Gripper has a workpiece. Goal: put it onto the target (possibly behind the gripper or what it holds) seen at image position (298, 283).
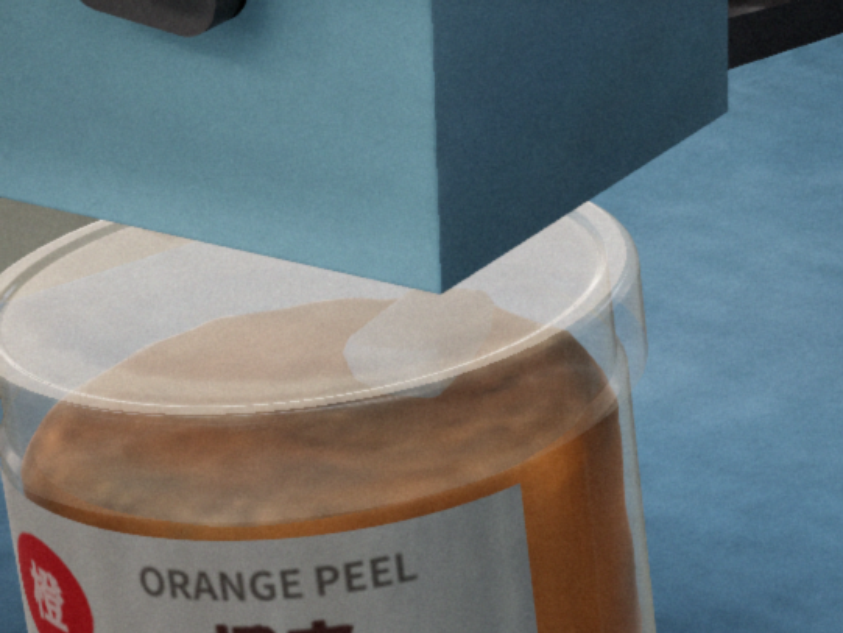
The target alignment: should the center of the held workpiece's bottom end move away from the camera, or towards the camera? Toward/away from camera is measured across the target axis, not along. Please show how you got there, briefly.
Leading end at (358, 152), target at (298, 283)
Gap along the axis ≈ 11.5 mm
Pushed straight on, it lands at (369, 236)
Its miss has a component of 37.6 px away from the camera
Scale that way ≈ 2.72 px/mm
Offset = 37.6 / 2.72 = 13.8 mm
=> Towards
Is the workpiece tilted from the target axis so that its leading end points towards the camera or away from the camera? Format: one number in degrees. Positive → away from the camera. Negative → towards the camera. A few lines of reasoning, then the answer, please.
If it were straight, the workpiece would be seen about 71° from end-on
It's seen about 69° from end-on
Its rear end leans 71 - 69 = 2° towards the camera, so its leading end points away from the camera
=> 2
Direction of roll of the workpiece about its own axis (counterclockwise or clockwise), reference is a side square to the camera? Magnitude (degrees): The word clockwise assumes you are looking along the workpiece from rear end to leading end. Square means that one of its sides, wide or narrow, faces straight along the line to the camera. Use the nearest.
Clockwise, 34 degrees
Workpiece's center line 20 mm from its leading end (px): (352, 2)
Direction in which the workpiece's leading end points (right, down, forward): [0.01, 0.91, 0.42]
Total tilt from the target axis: 5 degrees
